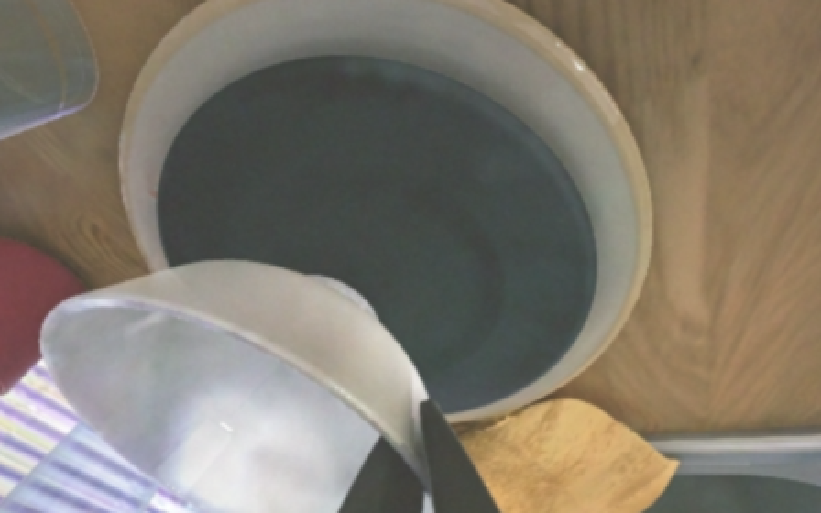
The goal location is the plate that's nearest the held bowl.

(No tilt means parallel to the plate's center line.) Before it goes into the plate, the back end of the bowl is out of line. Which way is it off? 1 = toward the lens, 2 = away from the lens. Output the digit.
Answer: 1
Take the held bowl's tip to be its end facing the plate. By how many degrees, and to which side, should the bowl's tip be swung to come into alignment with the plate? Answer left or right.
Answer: 7 degrees, left
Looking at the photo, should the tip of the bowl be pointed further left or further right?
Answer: It should be pointed further left.
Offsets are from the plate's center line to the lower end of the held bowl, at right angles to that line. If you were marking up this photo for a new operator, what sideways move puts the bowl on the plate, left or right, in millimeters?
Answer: Right, 16.2 mm
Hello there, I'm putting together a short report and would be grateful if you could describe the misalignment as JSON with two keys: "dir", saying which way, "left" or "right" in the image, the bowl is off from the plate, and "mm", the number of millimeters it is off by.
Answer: {"dir": "left", "mm": 16.2}
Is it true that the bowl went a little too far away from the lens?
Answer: Yes
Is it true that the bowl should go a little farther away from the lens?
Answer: No
